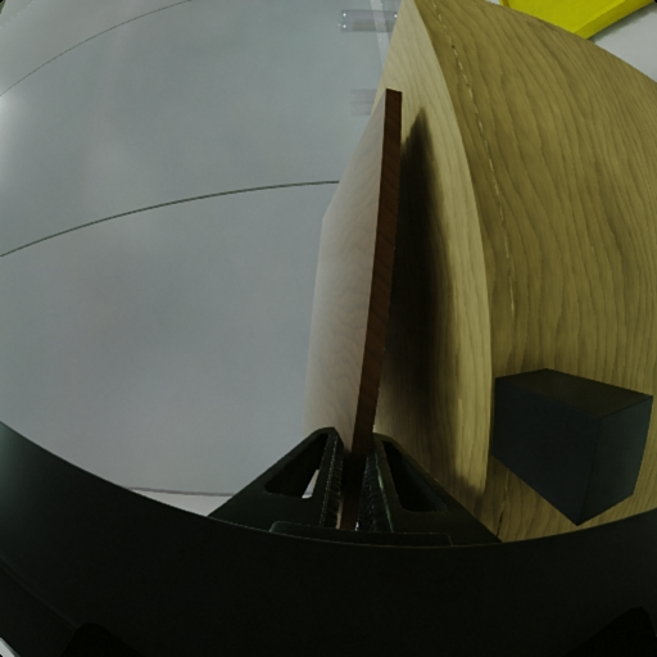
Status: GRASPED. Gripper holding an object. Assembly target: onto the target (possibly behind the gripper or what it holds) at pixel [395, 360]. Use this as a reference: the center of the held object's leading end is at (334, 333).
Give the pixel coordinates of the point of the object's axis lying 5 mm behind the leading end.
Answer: (324, 332)
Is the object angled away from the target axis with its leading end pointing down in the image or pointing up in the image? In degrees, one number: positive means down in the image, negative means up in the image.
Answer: 10
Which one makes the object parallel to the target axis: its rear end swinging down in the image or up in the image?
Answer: down
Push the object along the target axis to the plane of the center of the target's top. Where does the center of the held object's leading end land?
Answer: (393, 328)
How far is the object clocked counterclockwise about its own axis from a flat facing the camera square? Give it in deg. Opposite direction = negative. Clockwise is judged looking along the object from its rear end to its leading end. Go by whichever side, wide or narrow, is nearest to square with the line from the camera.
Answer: -4
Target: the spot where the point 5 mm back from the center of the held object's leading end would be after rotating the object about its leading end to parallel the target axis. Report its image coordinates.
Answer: (324, 334)
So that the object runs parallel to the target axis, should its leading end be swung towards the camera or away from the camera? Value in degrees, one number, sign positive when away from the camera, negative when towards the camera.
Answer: -8
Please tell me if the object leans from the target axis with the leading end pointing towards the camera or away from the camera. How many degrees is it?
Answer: away, 8°
